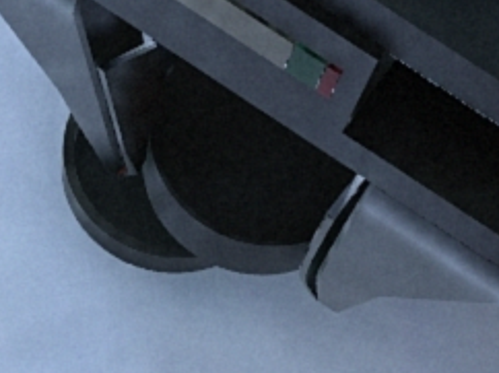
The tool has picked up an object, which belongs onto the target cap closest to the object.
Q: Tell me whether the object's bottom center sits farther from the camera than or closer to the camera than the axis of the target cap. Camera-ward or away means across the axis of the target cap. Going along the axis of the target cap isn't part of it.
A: Closer
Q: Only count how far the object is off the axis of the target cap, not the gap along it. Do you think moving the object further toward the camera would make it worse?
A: Yes
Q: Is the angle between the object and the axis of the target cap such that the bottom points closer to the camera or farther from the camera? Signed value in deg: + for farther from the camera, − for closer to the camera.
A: 0
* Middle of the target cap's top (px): (176,149)
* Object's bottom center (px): (257,166)
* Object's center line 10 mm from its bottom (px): (266,139)
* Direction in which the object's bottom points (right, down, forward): [-0.12, 0.36, 0.92]
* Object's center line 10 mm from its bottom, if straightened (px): (266,139)
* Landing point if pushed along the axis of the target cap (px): (252,183)
